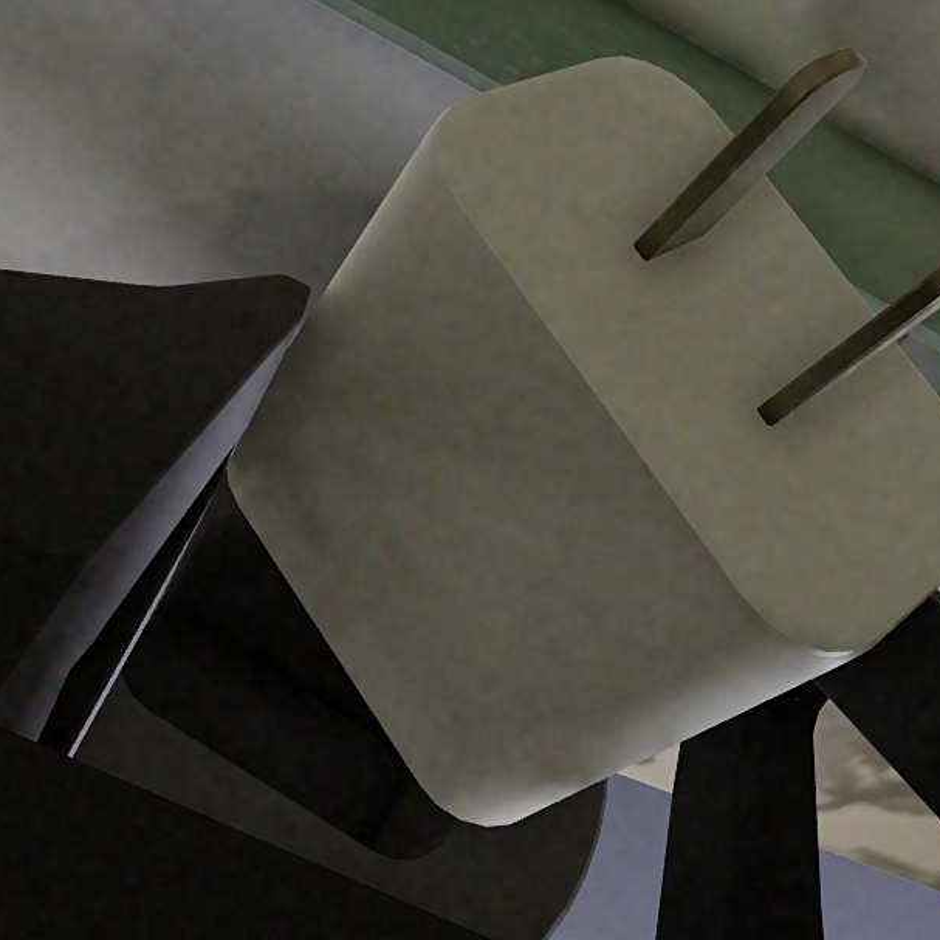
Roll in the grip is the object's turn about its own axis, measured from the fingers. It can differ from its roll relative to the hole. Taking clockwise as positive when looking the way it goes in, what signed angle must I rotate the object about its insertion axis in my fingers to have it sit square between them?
-35°

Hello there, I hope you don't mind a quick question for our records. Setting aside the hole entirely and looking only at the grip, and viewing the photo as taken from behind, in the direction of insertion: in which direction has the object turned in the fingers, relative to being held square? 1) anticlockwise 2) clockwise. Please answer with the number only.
2

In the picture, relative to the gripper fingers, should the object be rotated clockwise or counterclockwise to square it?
It should be rotated counterclockwise.

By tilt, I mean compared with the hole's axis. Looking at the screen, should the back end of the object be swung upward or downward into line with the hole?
upward

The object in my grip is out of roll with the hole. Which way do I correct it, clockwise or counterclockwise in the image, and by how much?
Counterclockwise, by 27°.

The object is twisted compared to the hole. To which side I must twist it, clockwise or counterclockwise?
Counterclockwise

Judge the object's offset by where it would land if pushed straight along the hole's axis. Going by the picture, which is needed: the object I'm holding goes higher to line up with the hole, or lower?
higher

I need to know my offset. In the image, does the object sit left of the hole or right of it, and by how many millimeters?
Left of it, 2.2 mm
